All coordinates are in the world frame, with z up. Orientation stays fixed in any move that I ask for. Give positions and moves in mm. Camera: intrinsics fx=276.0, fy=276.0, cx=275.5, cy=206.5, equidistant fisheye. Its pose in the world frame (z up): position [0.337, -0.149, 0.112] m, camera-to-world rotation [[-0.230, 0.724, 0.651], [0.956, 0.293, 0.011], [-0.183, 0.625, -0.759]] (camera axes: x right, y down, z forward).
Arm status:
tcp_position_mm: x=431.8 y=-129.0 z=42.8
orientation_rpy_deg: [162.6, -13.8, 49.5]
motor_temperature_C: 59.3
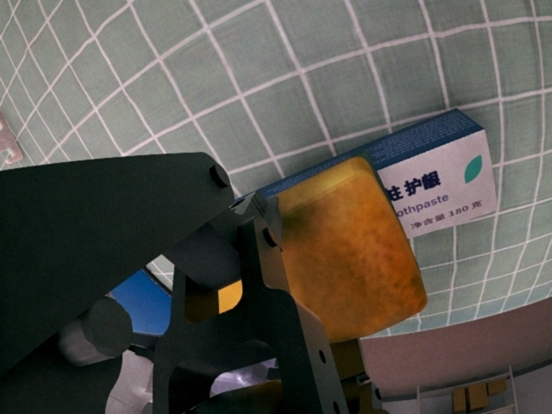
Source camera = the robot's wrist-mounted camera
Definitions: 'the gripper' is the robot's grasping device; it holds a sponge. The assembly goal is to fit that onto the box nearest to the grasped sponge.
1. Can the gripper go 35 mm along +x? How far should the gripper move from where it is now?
x=35.0 y=0.0 z=0.0
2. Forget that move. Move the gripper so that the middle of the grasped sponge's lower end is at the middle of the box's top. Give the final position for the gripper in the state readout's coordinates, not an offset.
x=445.4 y=-124.4 z=15.6
